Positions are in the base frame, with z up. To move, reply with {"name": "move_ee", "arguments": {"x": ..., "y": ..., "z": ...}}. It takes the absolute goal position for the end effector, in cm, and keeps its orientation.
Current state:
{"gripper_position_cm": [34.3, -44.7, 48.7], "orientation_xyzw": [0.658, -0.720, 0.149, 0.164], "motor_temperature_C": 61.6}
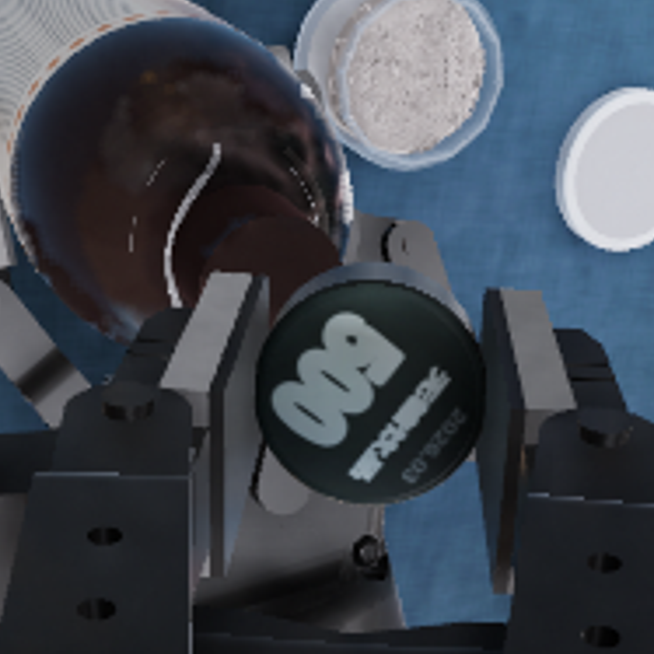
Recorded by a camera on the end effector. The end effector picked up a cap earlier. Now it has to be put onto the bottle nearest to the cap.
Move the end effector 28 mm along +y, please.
{"name": "move_ee", "arguments": {"x": 34.3, "y": -41.9, "z": 48.7}}

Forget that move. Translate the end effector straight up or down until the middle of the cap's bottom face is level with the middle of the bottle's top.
{"name": "move_ee", "arguments": {"x": 34.3, "y": -44.7, "z": 45.0}}
